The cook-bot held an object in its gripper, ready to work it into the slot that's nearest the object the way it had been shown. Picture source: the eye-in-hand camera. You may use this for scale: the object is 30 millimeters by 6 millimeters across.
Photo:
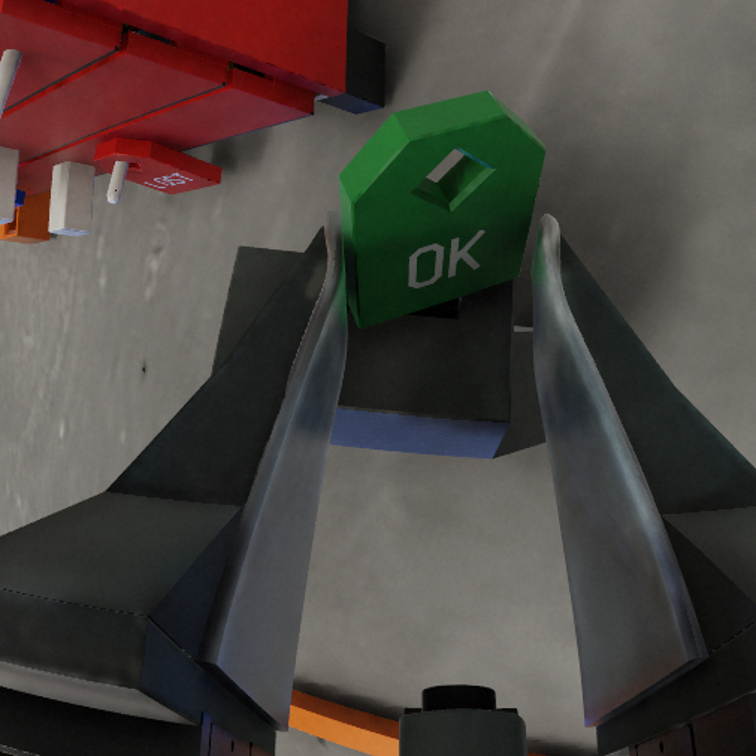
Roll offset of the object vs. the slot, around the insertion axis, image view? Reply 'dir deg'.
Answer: ccw 28

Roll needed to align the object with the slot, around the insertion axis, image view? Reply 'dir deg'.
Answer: cw 28

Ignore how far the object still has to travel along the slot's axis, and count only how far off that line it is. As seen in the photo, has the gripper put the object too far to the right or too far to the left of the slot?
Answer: It has put it too far to the right.

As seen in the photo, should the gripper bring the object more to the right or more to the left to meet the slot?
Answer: It should bring it more to the left.

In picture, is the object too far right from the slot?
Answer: Yes

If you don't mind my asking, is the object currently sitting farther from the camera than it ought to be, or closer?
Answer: closer

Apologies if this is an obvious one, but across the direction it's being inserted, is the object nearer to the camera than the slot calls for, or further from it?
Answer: nearer

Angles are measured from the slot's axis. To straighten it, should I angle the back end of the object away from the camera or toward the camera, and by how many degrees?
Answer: Toward the camera, 11 degrees

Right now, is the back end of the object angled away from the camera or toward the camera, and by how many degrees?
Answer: Away from the camera, 11 degrees

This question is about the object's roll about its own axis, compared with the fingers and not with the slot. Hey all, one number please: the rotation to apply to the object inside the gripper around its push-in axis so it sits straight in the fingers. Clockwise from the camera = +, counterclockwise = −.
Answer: 24°

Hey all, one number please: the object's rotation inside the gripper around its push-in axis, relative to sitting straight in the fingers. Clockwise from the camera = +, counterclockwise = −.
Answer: -24°
